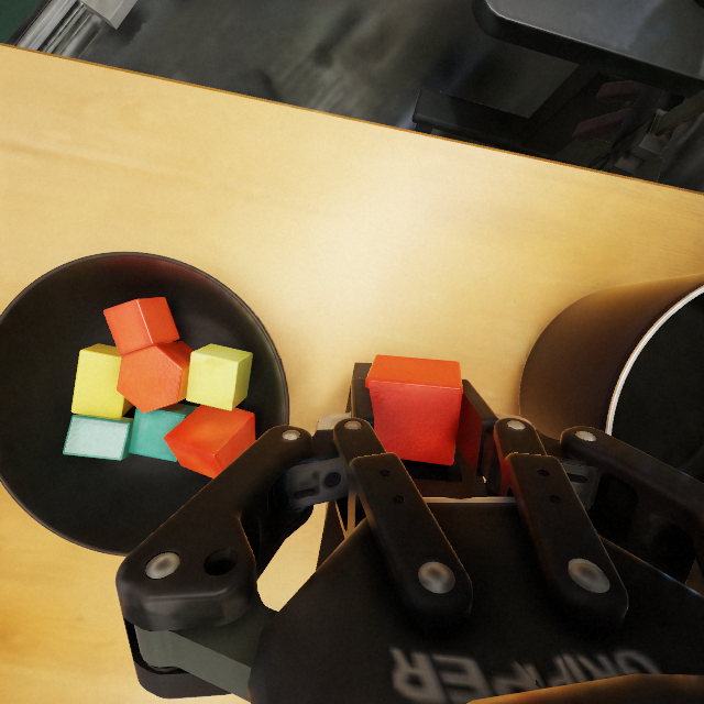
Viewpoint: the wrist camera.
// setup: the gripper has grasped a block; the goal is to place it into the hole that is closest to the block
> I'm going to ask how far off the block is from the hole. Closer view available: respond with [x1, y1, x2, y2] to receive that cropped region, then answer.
[290, 350, 470, 530]
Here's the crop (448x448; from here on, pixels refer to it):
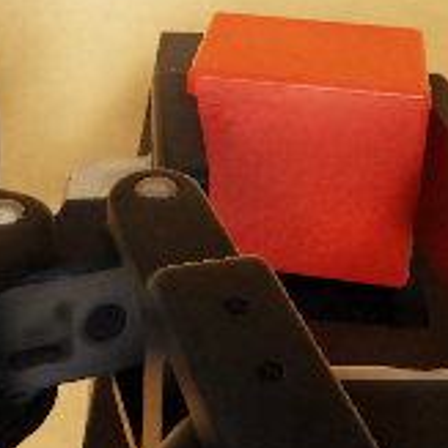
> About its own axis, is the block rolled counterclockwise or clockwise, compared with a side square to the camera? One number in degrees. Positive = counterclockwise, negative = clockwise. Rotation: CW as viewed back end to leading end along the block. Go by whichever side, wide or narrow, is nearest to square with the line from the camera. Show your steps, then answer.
Across its leading end, its midline runs from (195, 218) to (404, 244)
Square to the camera, that would run from (195, 220) to (404, 243)
So it's rolled about 2° clockwise
Answer: -2
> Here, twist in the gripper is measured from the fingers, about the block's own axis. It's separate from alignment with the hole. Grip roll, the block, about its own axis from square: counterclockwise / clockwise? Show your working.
Across its leading end, its midline runs from (195, 218) to (404, 244)
Square in the fingers, that would run from (194, 231) to (401, 231)
So it's rolled about 13° clockwise
Answer: Clockwise
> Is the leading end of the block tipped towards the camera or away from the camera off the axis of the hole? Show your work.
Leading end at (298, 231)
30 mm back along its center line: (309, 77)
If it were straight, that would be at (311, 83)
The difference has a component of 6.7 px away from the camera
At about 3.14 px/mm, that's 6.7 / 3.14 = 2.1 mm
Its back end leans asin(2.1 / 30) = 4° that way, so its leading end points towards the camera
Answer: Towards
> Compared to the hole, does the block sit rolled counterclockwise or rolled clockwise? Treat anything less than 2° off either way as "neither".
Clockwise
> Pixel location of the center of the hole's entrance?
(296, 256)
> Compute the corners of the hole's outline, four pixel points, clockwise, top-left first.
(184, 195), (405, 209), (431, 329), (171, 310)
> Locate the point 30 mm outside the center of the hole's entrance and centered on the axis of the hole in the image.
(310, 112)
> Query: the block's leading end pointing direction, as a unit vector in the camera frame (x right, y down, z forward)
[-0.01, 0.92, 0.38]
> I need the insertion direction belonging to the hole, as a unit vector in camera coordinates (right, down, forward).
[-0.01, 0.89, 0.45]
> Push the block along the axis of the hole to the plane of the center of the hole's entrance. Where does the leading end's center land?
(296, 253)
